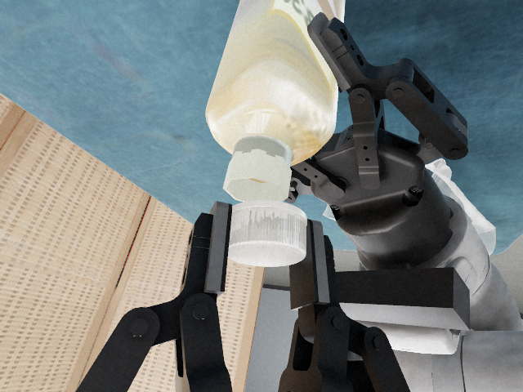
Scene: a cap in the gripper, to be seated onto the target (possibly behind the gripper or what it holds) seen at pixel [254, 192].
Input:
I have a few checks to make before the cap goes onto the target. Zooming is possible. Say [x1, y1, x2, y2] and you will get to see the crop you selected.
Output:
[160, 150, 330, 320]
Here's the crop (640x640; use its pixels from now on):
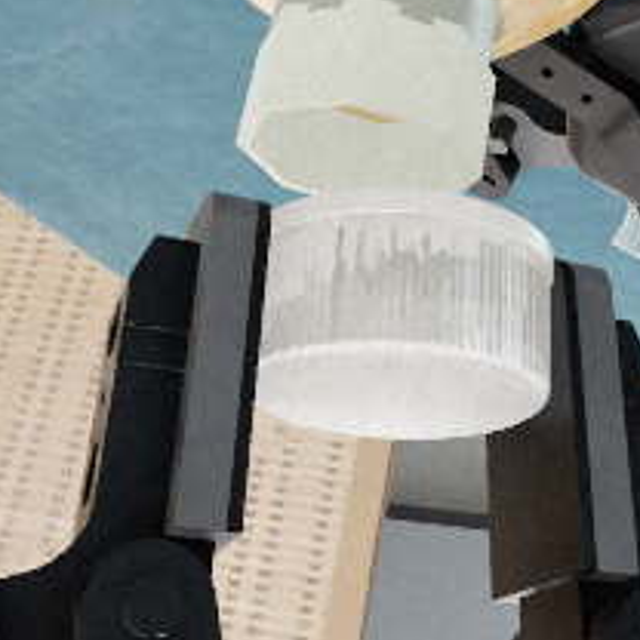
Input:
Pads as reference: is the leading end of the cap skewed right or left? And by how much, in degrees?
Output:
0°
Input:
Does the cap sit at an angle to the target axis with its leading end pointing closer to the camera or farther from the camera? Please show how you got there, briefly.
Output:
Leading end at (398, 255)
10 mm back along its center line: (395, 334)
If it were straight, that would be at (384, 334)
The difference has a component of 1.4 px closer to the camera
At about 2.52 px/mm, that's 1.4 / 2.52 = 0.6 mm
Its back end leans asin(0.6 / 10) = 3° that way, so its leading end points farther from the camera
=> farther
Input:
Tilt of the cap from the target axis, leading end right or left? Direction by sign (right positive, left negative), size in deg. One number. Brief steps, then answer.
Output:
Leading end at (398, 255)
10 mm back along its center line: (395, 334)
If it were straight, that would be at (384, 334)
The difference has a component of 10.5 px right
At about 8.56 px/mm, that's 10.5 / 8.56 = 1.2 mm
Its back end leans asin(1.2 / 10) = 7° that way, so its leading end points left
=> -7
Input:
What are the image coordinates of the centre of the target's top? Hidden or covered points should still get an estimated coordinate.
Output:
(355, 160)
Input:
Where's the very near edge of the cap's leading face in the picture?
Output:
(414, 186)
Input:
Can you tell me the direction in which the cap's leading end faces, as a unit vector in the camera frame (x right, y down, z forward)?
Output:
[0.05, -0.88, 0.47]
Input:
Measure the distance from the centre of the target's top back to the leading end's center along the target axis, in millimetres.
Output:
11.8 mm
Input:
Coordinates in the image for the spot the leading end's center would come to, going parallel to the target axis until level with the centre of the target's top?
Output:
(414, 168)
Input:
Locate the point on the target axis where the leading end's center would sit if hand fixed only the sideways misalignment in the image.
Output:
(338, 246)
